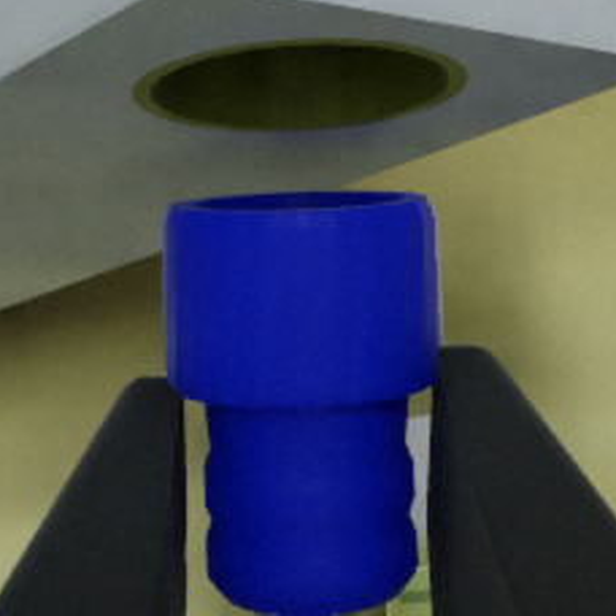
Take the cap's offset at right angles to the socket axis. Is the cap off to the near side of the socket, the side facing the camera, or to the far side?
far
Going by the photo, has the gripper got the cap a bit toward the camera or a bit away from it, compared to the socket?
A bit away from the camera, 5.7 mm.
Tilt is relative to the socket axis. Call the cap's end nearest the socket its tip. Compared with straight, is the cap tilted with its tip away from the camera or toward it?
It's tilted with its tip toward the camera.
